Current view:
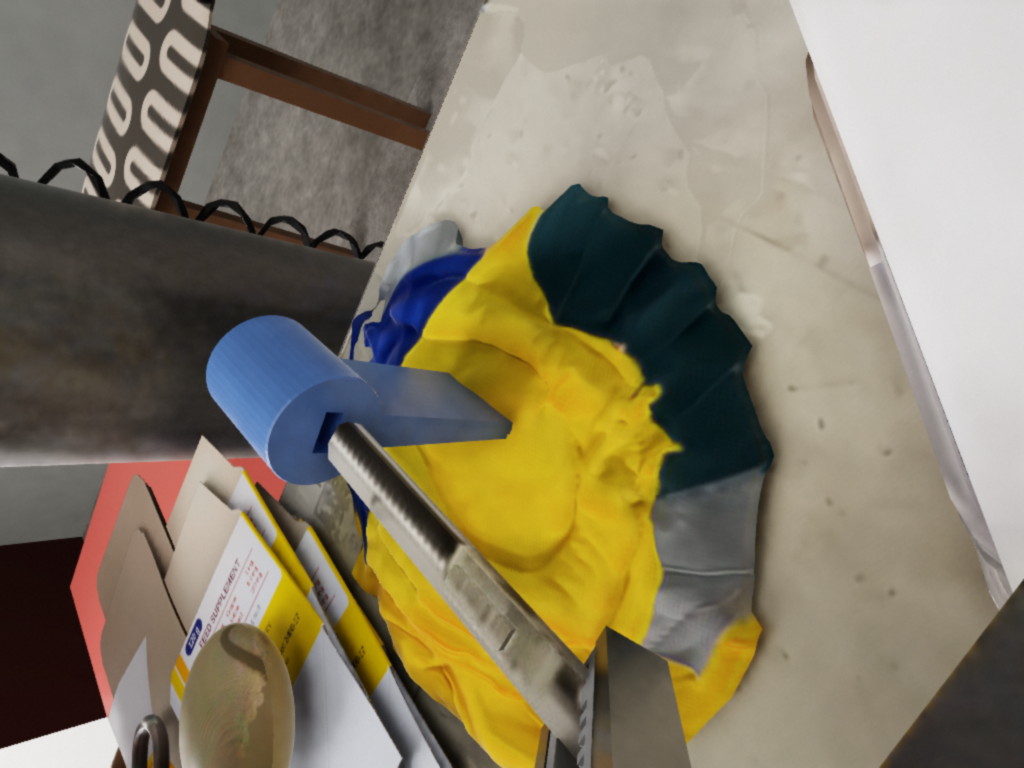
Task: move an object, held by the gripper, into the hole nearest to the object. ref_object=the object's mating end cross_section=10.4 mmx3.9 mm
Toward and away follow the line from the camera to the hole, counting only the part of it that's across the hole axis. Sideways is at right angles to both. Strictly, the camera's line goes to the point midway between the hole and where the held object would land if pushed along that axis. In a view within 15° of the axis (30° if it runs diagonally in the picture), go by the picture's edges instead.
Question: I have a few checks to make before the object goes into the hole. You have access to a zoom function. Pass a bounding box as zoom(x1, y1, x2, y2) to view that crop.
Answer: zoom(280, 360, 430, 510)
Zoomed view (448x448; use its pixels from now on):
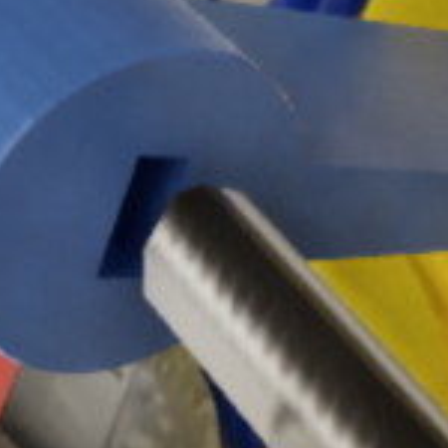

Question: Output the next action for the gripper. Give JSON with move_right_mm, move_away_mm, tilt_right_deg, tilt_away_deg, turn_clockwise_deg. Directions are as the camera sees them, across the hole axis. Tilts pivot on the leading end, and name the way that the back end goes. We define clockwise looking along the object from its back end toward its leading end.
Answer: {"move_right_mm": -1.5, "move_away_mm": -2.6, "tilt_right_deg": 2, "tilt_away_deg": 2, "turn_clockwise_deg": -8}

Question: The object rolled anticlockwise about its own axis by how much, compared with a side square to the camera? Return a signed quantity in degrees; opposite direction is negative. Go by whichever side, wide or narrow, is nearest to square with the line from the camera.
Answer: +30

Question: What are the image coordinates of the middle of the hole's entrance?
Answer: (142, 217)

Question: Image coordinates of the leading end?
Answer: (178, 226)

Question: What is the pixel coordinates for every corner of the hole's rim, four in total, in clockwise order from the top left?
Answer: (138, 156), (189, 157), (146, 277), (95, 278)

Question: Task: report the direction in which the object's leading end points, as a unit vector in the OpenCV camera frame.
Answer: [-0.62, -0.48, 0.62]

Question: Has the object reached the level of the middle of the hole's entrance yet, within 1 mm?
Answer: Yes

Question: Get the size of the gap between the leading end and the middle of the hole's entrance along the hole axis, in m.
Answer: 0.001 m

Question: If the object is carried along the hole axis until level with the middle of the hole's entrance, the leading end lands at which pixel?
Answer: (173, 220)
